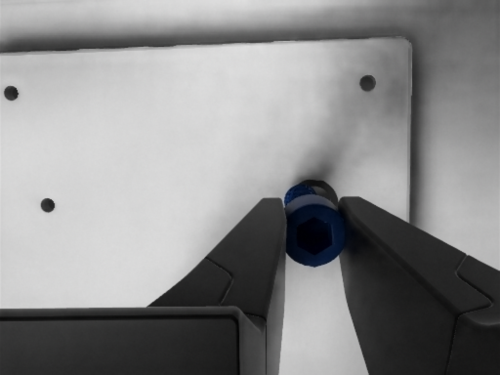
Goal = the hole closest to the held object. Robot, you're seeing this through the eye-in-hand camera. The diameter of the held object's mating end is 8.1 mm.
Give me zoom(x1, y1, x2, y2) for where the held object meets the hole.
zoom(220, 160, 330, 270)
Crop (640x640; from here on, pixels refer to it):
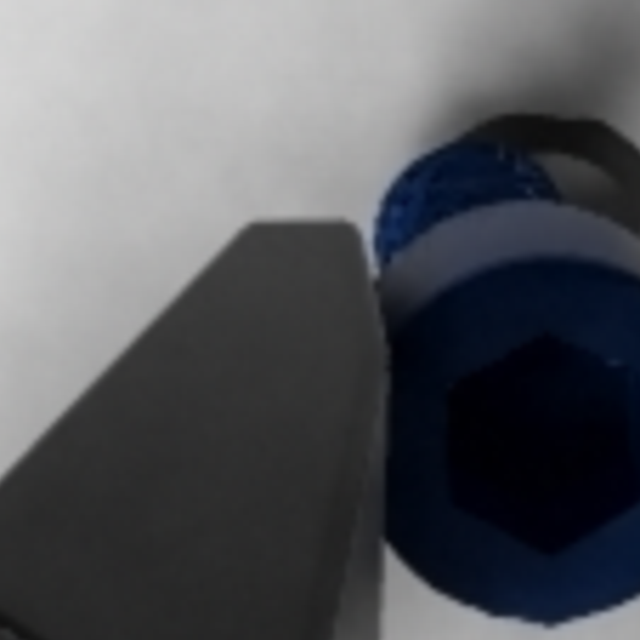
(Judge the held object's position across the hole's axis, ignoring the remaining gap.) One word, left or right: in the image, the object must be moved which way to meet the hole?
right
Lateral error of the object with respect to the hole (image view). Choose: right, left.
Left
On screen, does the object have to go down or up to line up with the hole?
Down
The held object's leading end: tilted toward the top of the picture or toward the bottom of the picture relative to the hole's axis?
up
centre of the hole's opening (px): (543, 255)
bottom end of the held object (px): (470, 234)
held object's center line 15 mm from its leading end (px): (507, 334)
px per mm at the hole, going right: 23.5
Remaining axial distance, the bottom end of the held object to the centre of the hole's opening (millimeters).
Hard to tell when looking along the axis: about 0 to 11 mm. A side view would settle it.
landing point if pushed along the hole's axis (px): (471, 221)
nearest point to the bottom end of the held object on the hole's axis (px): (543, 268)
